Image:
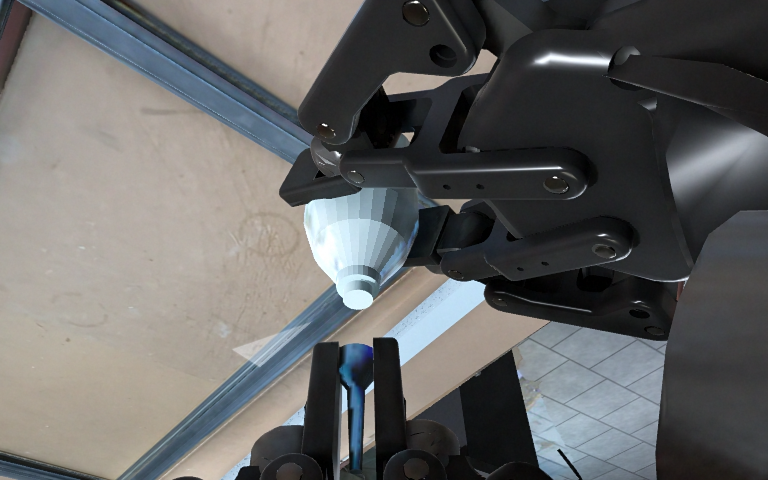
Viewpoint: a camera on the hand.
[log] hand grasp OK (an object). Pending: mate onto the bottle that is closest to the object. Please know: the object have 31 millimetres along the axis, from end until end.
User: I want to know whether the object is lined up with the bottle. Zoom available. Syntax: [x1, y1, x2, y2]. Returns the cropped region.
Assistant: [220, 210, 490, 480]
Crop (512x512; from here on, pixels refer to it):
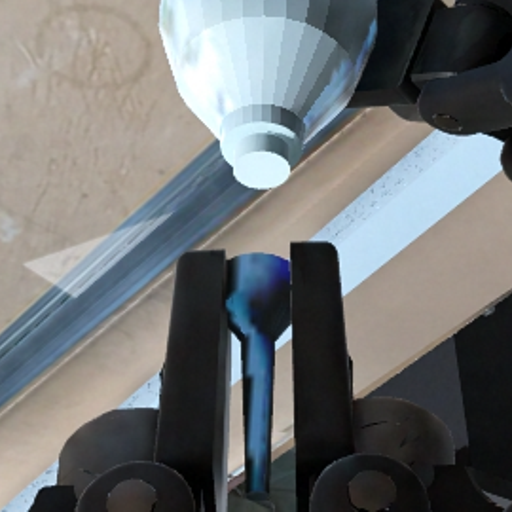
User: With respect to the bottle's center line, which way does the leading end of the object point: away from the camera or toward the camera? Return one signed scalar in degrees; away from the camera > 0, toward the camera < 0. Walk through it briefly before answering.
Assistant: If it were straight, the object would be seen about 55° from end-on
It's seen about 56° from end-on
Its back end leans 56 - 55 = 1° away from the camera, so its leading end points toward the camera
Answer: -1
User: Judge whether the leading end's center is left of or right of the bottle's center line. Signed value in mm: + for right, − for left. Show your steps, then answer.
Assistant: Leading end at [258, 279], bottle at [261, 170]
Gap along the axis ≈ 19.0 mm
Pushed straight on, it lands at [259, 178]
Its miss has a component of 1.7 px left
Scale that way ≈ 6.37 px/mm
Offset = 1.7 / 6.37 = 0.3 mm
Answer: -0.3
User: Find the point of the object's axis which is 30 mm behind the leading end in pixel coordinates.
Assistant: [254, 483]
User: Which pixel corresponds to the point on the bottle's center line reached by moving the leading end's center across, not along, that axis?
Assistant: [260, 271]
